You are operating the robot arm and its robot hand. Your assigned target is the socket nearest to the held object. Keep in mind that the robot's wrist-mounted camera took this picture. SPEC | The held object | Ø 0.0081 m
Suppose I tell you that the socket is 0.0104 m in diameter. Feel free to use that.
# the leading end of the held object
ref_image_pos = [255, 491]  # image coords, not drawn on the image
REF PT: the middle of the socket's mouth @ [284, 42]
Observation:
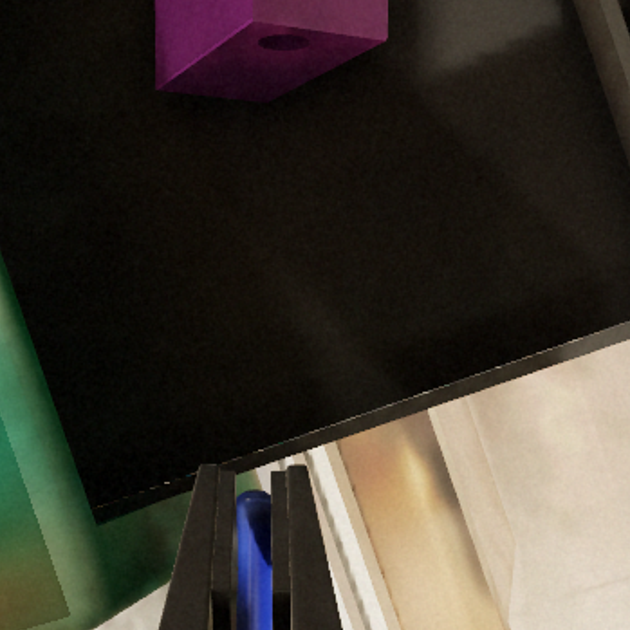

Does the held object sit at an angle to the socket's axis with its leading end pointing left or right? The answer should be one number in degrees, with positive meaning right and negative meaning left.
+1
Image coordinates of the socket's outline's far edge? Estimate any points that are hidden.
[283, 50]
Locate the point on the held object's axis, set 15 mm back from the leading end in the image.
[254, 563]
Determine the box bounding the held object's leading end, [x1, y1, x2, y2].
[236, 488, 273, 495]
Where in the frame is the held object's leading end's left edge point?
[236, 491]
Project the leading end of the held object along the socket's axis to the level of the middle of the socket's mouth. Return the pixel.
[255, 38]
